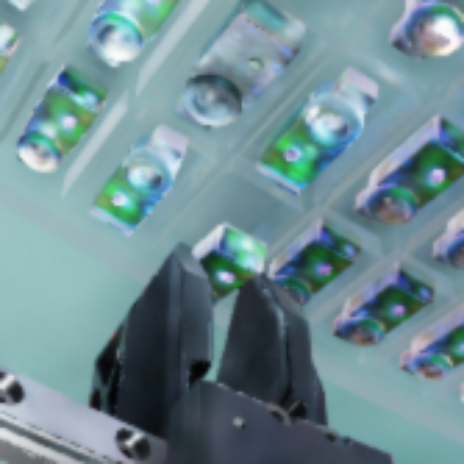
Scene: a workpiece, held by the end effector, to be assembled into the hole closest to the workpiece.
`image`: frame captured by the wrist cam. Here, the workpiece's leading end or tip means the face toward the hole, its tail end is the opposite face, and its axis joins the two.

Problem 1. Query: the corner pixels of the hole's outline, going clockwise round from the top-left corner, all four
(227, 168), (305, 214), (217, 292), (147, 253)

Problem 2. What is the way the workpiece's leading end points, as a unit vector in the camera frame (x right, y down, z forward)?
[0.15, -0.71, 0.68]

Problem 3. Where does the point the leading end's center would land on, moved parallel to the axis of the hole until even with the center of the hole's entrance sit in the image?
(217, 245)

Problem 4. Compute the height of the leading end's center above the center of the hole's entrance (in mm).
5 mm

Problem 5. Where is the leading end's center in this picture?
(213, 260)

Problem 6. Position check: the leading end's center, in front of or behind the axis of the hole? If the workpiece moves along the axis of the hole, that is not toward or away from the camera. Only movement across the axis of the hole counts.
Behind

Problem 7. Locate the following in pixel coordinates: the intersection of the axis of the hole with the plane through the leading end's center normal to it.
(217, 250)

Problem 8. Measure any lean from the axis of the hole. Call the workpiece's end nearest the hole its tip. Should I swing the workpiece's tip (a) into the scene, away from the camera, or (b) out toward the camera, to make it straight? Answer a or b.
a

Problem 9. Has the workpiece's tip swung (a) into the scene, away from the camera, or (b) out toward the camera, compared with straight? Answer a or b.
b

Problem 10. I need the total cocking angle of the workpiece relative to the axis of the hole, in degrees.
6.9°
